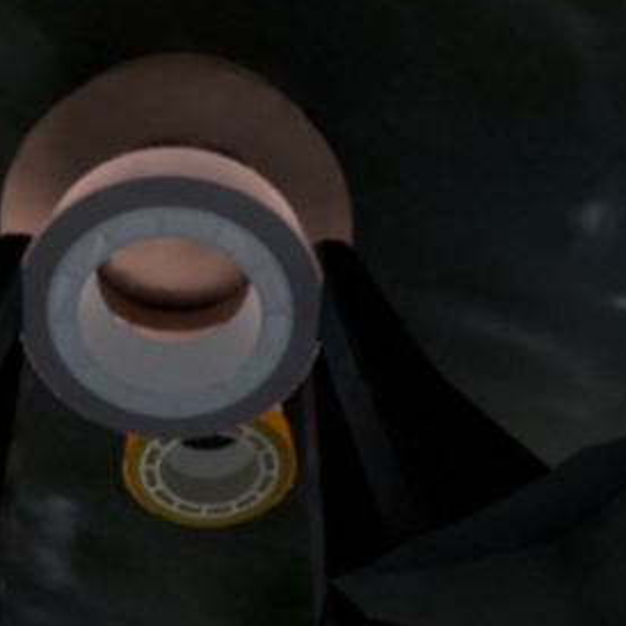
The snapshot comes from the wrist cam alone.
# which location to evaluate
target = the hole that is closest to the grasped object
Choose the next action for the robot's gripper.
Move the grasped object 6 mm farther from the camera. Then push it straight in.
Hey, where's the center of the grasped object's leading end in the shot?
(173, 275)
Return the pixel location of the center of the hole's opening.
(174, 239)
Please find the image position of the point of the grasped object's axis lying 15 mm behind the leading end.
(169, 313)
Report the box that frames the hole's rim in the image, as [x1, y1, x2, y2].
[68, 137, 281, 332]
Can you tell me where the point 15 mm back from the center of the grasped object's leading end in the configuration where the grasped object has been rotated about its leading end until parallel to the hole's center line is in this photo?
(169, 313)
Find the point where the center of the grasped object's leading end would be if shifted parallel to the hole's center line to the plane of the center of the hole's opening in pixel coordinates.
(178, 213)
